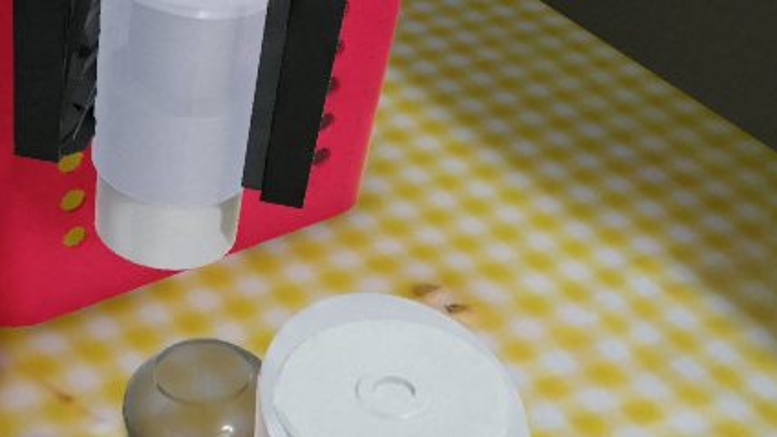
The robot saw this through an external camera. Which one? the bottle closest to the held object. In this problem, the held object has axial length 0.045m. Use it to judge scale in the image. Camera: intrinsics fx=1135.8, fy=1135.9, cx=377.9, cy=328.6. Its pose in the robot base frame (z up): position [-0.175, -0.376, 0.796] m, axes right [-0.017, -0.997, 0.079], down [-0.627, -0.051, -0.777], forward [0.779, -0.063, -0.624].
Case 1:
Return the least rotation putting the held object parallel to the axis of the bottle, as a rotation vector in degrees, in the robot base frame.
[-7, 2, 0]
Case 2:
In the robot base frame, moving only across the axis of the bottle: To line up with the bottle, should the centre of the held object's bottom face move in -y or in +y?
-y
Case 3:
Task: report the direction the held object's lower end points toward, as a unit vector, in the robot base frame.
[0.04, 0.12, -0.99]
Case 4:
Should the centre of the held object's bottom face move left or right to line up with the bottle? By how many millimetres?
Right, 5.5 mm
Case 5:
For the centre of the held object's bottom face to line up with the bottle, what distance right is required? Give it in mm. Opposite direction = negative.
5.5
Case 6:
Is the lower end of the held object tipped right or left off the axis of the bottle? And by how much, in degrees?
Left, 7 degrees
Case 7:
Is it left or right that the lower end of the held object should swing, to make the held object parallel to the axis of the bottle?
Right
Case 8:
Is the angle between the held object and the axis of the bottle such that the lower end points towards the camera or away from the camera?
Away
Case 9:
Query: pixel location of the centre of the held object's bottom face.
[166, 225]
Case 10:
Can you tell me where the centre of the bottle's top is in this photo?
[203, 368]
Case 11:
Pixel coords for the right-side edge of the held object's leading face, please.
[236, 230]
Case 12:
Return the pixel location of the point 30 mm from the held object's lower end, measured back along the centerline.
[182, 64]
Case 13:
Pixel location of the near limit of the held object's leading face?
[166, 269]
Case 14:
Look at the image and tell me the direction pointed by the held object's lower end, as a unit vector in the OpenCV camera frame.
[-0.20, 0.74, 0.64]
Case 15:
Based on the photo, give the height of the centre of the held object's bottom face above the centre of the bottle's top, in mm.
32.2 mm
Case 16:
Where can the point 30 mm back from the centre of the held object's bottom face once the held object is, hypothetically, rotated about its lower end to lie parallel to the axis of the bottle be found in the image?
[158, 58]
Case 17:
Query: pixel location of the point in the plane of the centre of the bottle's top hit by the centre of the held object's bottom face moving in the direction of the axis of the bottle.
[173, 371]
